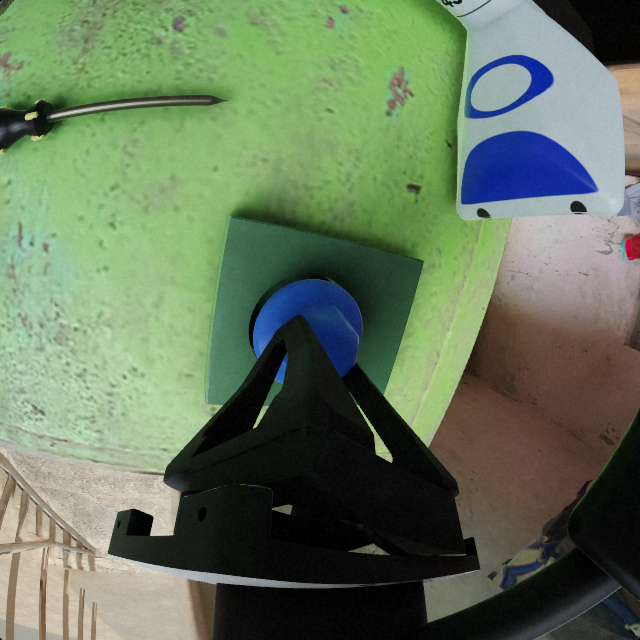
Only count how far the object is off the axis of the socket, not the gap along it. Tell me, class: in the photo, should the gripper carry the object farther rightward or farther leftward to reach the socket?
It should carry it farther rightward.
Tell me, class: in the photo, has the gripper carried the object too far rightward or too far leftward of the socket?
It has carried it too far leftward.
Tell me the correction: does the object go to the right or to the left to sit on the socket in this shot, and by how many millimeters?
To the right, 1.7 millimeters
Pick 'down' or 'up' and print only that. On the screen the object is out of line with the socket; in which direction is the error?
up
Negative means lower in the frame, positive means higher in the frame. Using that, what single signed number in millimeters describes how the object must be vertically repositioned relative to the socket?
-1.9 mm
